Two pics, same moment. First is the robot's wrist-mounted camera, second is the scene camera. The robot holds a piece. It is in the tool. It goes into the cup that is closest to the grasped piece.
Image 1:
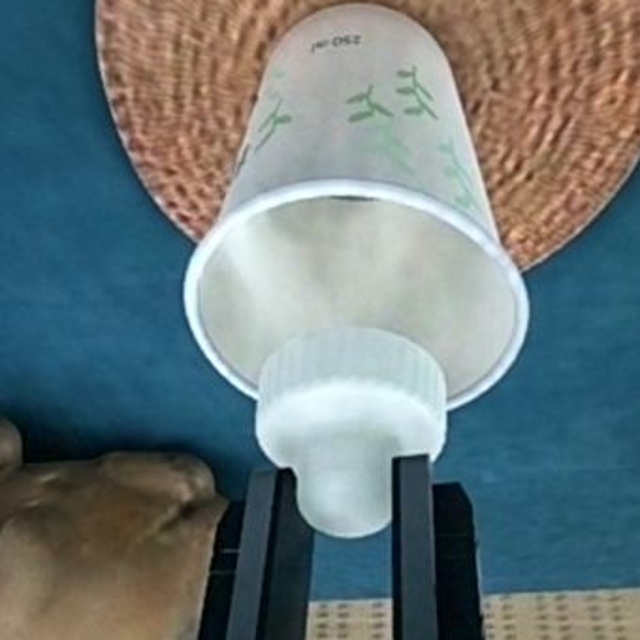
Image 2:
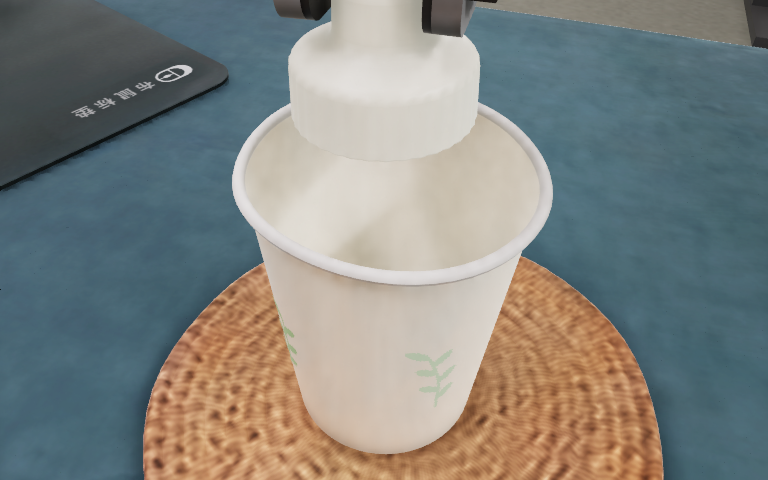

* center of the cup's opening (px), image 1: (360, 328)
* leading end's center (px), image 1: (352, 389)
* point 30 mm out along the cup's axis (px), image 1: (359, 444)
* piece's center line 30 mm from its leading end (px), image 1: (347, 515)
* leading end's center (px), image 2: (384, 110)
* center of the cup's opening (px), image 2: (395, 161)
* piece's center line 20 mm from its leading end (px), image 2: (383, 17)
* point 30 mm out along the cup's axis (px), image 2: (398, 36)
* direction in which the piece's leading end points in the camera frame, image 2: [0.00, 0.75, 0.66]
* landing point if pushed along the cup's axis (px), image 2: (383, 166)
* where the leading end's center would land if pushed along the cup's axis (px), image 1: (353, 337)
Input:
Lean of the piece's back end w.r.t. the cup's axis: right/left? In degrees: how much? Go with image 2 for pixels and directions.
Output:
left, 1°
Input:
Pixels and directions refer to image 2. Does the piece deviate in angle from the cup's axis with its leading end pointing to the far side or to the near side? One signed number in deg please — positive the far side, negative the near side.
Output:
-1
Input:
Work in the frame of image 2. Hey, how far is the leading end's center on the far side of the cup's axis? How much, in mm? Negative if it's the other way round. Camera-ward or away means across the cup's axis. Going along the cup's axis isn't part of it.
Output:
-1.9
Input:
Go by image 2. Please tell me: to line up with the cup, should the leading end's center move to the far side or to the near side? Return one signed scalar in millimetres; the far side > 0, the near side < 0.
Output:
1.9
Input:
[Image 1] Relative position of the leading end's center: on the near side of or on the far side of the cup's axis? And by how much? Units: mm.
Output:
far side, 2.8 mm
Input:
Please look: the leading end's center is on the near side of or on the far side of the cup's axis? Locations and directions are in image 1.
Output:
far side
